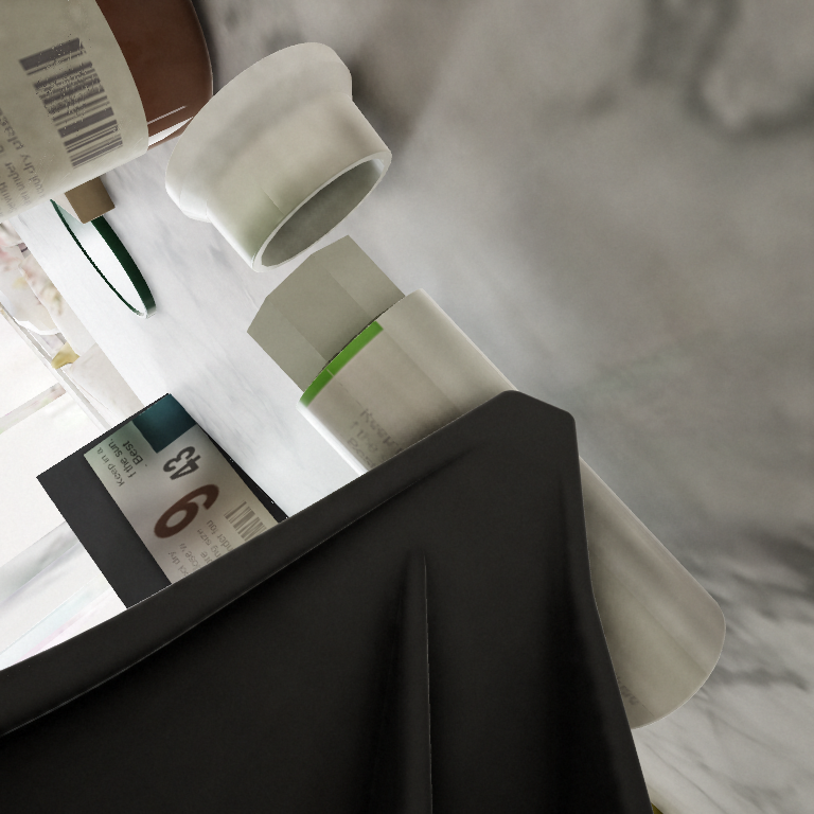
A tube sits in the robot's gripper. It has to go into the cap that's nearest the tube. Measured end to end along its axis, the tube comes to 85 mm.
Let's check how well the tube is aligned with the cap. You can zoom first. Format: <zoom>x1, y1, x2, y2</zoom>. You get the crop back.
<zoom>20, 60, 520, 560</zoom>
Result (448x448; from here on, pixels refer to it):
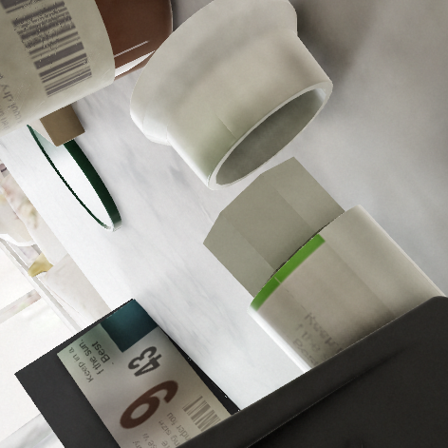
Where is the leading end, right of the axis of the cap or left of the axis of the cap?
Left
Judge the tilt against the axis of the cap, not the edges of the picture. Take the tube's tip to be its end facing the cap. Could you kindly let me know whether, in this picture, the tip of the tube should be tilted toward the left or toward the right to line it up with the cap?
The tip should be tilted toward the right.
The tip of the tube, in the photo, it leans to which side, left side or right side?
left
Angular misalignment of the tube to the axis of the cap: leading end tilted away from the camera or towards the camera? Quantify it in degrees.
Away, 5 degrees
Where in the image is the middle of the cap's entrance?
(271, 138)
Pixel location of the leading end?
(252, 204)
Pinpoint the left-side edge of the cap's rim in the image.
(217, 184)
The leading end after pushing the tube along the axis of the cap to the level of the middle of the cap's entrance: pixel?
(230, 176)
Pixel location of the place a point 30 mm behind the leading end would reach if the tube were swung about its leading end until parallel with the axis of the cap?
(354, 328)
